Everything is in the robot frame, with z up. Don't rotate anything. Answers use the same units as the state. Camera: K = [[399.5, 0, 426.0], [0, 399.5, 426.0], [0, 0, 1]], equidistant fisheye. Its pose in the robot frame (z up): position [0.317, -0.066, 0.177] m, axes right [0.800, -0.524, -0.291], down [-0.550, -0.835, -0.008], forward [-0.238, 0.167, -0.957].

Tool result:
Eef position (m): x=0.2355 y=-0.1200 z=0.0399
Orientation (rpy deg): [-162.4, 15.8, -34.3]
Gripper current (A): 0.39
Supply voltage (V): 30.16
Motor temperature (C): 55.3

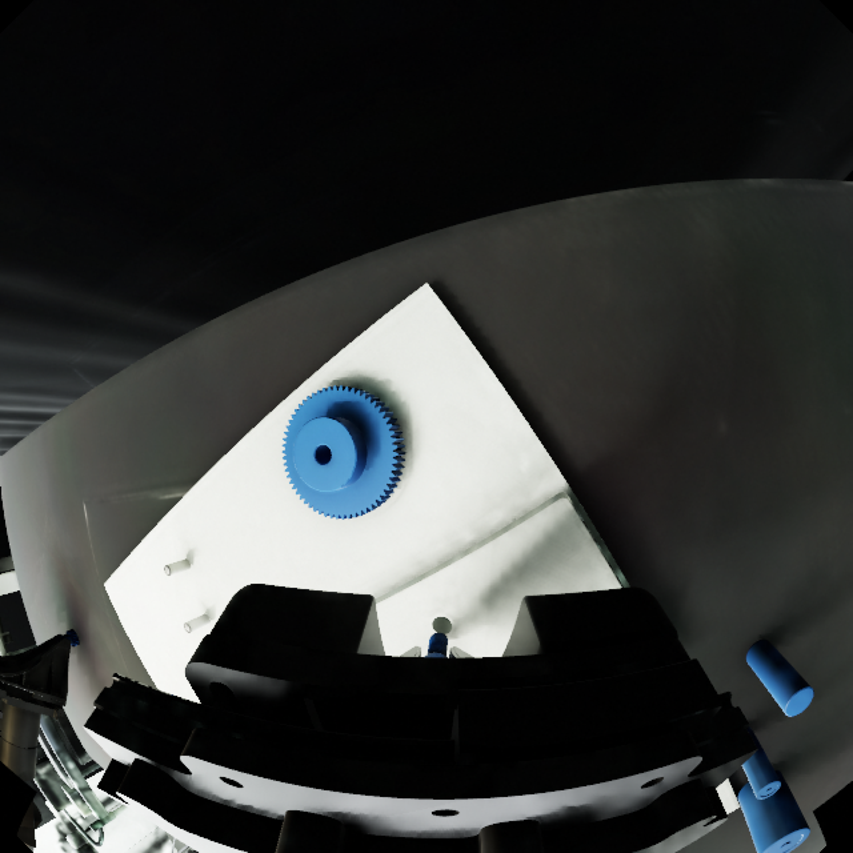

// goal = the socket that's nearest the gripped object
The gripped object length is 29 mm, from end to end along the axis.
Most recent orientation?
[-162.4, 15.8, -34.3]
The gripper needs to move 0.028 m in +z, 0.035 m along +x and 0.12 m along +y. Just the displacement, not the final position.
x=0.0350 y=0.1200 z=0.0280
